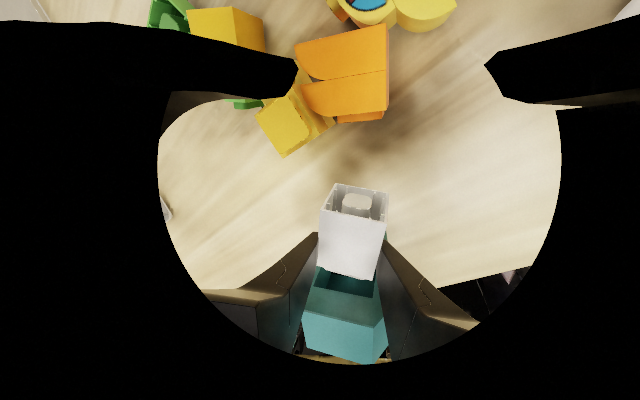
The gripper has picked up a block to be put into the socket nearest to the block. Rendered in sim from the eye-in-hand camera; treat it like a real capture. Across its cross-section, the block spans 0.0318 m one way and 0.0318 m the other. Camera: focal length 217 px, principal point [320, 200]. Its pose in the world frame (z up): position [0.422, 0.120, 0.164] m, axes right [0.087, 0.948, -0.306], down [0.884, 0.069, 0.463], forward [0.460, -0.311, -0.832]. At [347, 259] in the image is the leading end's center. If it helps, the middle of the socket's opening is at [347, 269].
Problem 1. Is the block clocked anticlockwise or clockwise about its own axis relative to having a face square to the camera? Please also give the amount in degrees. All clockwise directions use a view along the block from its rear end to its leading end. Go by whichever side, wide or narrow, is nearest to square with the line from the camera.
Clockwise, 4°
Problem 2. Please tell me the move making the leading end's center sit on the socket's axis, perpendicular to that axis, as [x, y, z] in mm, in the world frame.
[0.0, -0.3, 0.2]
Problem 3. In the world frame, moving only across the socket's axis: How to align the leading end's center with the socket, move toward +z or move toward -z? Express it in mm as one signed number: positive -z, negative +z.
-0.2
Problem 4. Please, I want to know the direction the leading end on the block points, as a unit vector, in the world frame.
[0.99, -0.15, -0.01]
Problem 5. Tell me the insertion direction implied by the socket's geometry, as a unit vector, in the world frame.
[1.00, 0.00, 0.00]
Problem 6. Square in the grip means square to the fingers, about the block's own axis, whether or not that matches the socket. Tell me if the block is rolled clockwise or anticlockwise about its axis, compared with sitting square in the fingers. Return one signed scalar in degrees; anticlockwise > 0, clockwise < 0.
-10
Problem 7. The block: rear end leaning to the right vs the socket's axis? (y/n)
Yes
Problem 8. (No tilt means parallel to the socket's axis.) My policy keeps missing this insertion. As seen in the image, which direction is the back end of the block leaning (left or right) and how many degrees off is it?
Right, 8 degrees
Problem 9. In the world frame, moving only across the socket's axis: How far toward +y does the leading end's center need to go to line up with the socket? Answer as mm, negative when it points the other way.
-0.3
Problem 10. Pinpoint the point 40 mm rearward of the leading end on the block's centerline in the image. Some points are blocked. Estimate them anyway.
[356, 205]
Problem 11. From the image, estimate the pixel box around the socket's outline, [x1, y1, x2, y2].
[312, 248, 377, 298]
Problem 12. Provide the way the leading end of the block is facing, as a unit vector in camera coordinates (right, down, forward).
[-0.05, 0.86, 0.51]
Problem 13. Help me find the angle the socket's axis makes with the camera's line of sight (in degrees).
44°
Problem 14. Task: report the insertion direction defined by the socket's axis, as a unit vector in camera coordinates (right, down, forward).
[0.09, 0.88, 0.46]
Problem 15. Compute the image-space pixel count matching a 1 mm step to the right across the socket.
1.6
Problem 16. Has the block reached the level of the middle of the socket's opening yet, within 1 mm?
No
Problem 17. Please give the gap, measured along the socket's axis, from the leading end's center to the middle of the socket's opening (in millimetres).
8.9 mm
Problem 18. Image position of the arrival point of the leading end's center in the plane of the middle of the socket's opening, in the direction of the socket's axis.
[348, 269]
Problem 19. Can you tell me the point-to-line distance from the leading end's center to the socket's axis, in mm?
0.4 mm
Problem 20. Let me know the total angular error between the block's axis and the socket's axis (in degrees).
9°
